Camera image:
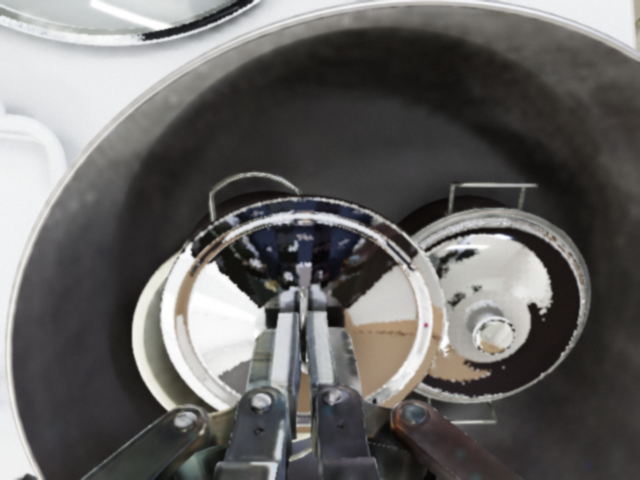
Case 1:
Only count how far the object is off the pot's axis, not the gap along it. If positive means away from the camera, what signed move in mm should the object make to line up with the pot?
+18.5 mm
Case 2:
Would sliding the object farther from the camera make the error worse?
No
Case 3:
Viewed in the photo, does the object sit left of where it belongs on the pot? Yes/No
No
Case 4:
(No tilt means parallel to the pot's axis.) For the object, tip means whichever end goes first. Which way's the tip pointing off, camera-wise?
Toward the camera.
